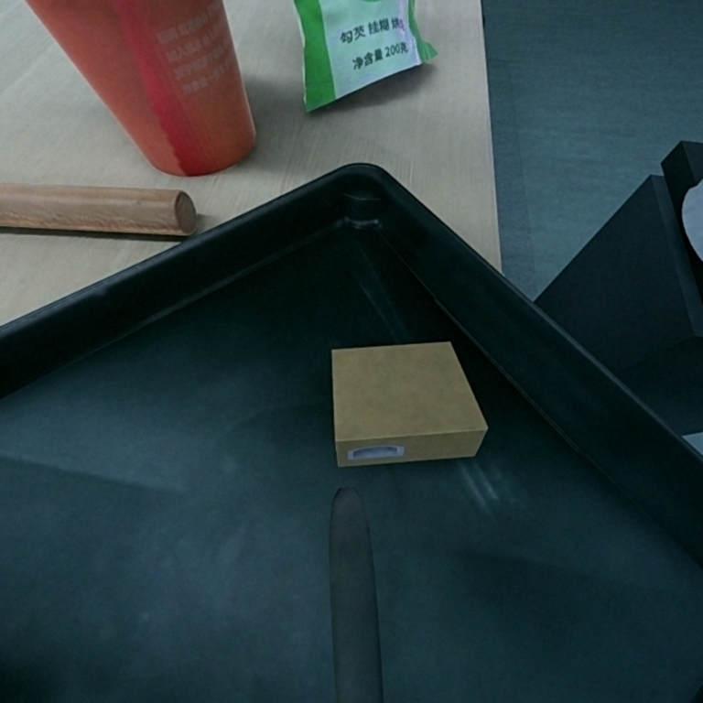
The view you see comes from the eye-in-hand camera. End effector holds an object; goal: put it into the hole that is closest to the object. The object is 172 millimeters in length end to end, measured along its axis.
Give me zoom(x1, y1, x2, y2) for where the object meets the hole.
zoom(250, 440, 470, 660)
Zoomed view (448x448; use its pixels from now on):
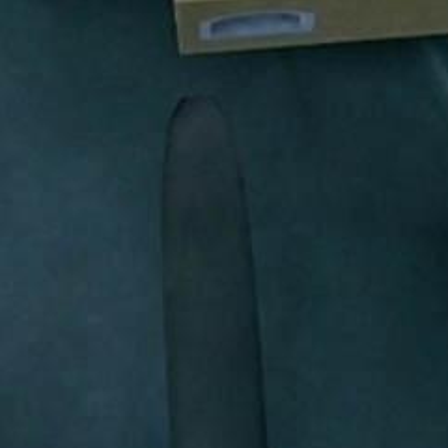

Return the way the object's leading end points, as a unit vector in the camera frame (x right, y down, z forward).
[-0.06, -0.43, 0.90]

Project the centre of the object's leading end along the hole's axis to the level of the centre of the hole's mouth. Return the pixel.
[193, 35]

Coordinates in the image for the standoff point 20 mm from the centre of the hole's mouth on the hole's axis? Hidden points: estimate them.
[275, 157]

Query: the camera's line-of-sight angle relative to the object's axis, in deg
49°

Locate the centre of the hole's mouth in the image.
[257, 23]

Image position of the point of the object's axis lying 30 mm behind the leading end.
[210, 328]

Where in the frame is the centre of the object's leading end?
[197, 100]

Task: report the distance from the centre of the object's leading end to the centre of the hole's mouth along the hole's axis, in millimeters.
10 mm

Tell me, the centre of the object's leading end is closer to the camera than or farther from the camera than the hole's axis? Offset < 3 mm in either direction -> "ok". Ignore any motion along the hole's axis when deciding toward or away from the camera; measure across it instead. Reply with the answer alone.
ok

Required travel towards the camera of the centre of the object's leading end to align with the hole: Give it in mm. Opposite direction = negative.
2

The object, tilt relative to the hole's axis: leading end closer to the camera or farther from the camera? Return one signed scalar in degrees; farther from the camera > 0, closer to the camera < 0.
18

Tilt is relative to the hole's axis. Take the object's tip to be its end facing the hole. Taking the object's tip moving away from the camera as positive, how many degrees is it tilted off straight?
18°
